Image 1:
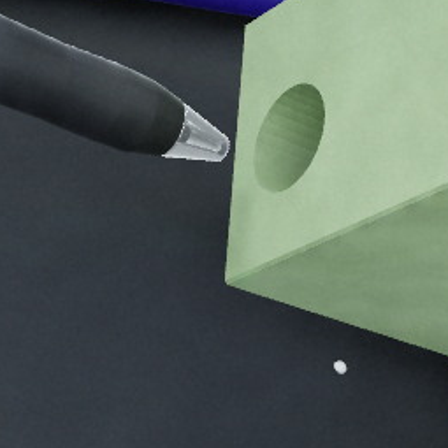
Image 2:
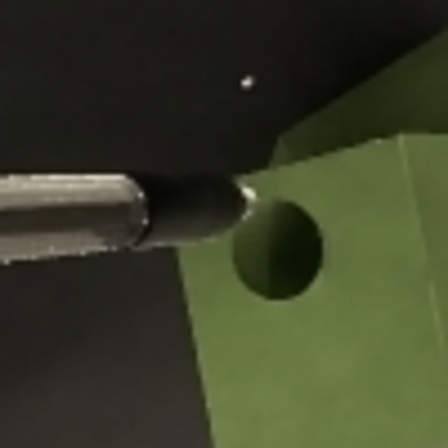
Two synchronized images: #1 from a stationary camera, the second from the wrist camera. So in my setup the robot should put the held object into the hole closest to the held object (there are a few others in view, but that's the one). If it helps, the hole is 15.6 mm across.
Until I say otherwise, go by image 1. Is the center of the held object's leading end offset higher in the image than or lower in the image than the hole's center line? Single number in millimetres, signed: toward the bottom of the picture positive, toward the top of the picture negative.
4.8

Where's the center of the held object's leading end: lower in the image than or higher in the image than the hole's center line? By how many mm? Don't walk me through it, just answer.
lower, 4.8 mm

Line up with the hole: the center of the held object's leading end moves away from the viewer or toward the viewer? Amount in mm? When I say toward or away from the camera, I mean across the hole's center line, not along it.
toward, 6.4 mm

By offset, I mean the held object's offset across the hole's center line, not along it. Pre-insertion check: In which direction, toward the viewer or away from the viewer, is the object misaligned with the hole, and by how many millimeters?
Away from the viewer, 6.4 mm

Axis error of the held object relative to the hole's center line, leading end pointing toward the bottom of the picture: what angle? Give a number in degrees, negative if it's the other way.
1

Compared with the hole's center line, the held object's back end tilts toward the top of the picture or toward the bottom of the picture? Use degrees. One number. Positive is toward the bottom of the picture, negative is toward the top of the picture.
-1
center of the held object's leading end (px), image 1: (222, 149)
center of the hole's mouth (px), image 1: (288, 137)
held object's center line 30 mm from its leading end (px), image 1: (29, 71)
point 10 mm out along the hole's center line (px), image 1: (228, 113)
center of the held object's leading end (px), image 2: (247, 201)
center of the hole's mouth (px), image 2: (276, 249)
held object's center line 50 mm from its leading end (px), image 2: (75, 213)
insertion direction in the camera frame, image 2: [0.59, 0.06, 0.81]
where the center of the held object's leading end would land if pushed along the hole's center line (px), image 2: (262, 200)
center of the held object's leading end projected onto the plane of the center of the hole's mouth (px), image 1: (252, 161)
